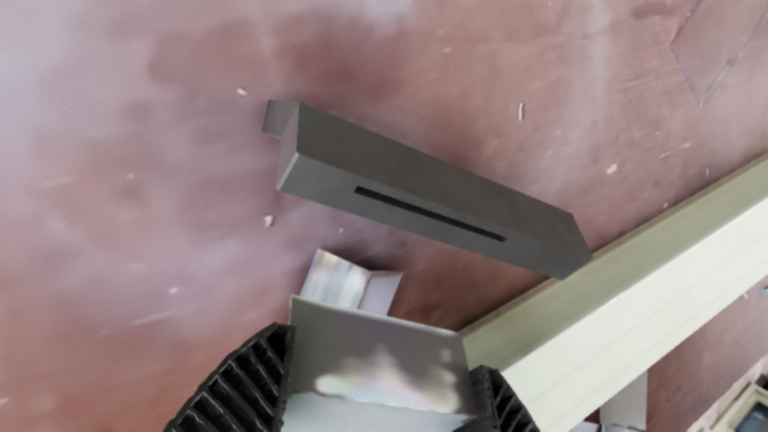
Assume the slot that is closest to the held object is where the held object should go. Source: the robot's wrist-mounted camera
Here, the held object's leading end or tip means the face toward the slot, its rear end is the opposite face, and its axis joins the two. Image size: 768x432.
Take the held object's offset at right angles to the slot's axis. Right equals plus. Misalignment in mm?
-20.9 mm
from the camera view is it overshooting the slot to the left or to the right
to the left
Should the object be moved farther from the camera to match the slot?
No
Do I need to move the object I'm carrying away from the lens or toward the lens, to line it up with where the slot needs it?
I need to move it toward the lens.
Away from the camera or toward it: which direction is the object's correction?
Toward the camera.
